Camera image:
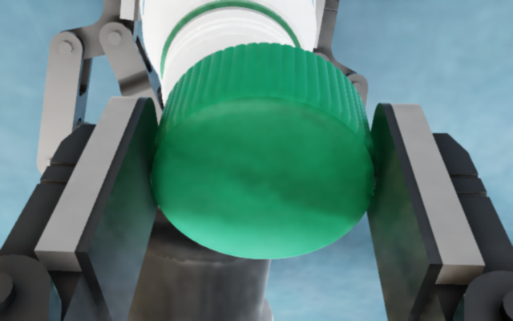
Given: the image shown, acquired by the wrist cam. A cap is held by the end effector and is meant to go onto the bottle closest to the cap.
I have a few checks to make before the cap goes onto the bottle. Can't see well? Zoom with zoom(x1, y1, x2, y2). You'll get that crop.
zoom(100, 0, 410, 310)
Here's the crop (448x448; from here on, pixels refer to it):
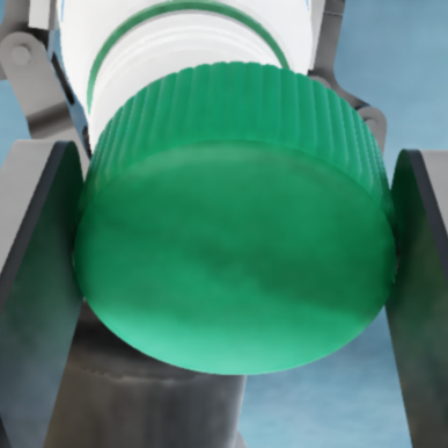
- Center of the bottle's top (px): [194, 144]
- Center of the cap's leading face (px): [236, 194]
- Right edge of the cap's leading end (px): [385, 189]
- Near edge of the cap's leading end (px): [224, 59]
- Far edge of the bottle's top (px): [204, 226]
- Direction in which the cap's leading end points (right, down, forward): [0.03, -0.65, 0.76]
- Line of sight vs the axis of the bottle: 30°
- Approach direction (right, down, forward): [-0.07, -0.60, 0.79]
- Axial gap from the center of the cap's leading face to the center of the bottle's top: 19.1 mm

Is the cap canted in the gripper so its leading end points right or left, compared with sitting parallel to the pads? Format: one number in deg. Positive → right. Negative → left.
0

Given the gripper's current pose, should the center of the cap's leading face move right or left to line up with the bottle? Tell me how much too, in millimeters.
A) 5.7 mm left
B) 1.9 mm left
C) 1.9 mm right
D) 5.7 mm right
A

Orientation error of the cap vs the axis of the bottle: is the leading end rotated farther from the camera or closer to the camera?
Closer

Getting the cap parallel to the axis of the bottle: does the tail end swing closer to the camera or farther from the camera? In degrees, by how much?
Closer, 3°

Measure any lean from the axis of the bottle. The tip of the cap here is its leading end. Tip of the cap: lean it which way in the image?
Left

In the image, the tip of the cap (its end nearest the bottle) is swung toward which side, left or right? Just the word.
right

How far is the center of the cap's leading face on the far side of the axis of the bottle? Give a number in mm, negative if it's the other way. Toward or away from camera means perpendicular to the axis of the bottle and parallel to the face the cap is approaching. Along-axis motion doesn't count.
-2.1

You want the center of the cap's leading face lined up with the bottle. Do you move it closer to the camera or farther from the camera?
Farther
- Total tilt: 7°
